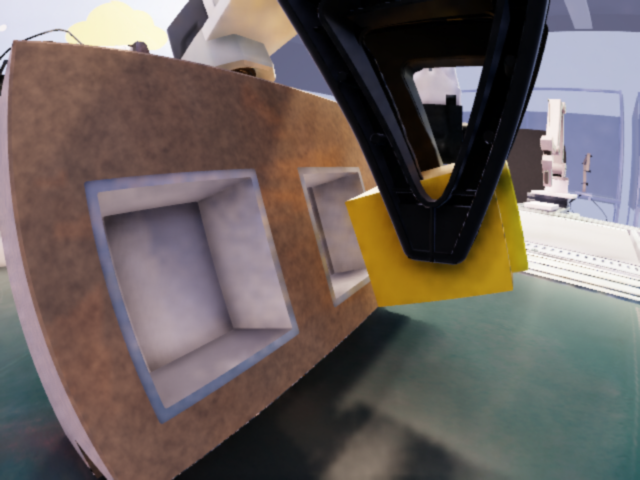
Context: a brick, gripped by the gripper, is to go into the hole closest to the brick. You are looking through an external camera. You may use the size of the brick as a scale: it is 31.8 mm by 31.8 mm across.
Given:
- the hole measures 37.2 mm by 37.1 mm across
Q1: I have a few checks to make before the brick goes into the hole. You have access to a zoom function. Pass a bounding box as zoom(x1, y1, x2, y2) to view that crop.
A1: zoom(230, 80, 610, 460)
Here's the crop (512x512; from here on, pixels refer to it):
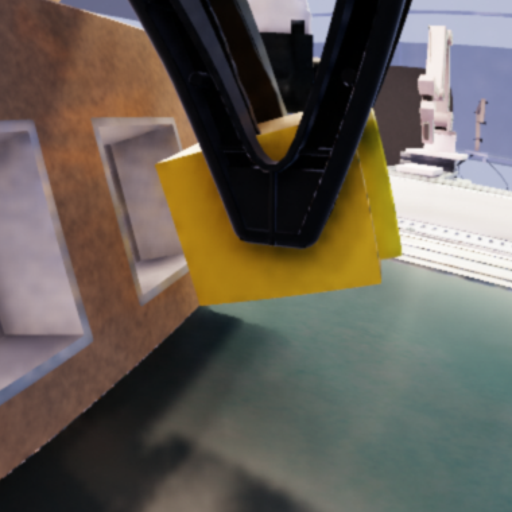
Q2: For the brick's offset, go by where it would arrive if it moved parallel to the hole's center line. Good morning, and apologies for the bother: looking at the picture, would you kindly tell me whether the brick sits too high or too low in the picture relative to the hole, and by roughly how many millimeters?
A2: Too low, by 6 mm
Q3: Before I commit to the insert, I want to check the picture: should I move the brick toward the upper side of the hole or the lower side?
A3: Move it toward the upper side in the picture.
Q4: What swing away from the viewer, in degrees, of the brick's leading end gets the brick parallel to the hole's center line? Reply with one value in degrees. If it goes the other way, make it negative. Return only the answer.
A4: -1.1
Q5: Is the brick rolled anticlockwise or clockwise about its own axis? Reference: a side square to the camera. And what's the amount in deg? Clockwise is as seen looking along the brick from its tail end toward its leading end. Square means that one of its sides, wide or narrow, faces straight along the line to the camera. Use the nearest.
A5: 13.8 degrees anticlockwise
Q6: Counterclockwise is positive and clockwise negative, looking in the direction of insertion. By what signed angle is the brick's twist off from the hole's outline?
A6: +7.3°
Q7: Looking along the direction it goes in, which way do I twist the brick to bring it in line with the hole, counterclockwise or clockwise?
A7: Twist it 7.3° clockwise.
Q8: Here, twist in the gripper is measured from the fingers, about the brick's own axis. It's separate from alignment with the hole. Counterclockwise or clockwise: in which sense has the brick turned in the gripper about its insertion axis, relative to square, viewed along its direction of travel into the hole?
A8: Counterclockwise
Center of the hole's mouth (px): (160, 197)
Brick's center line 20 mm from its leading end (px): (285, 197)
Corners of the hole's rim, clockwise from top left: (98, 126), (172, 124), (205, 250), (142, 295)
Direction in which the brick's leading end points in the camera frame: [-0.80, 0.18, 0.57]
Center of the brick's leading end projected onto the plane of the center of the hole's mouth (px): (165, 222)
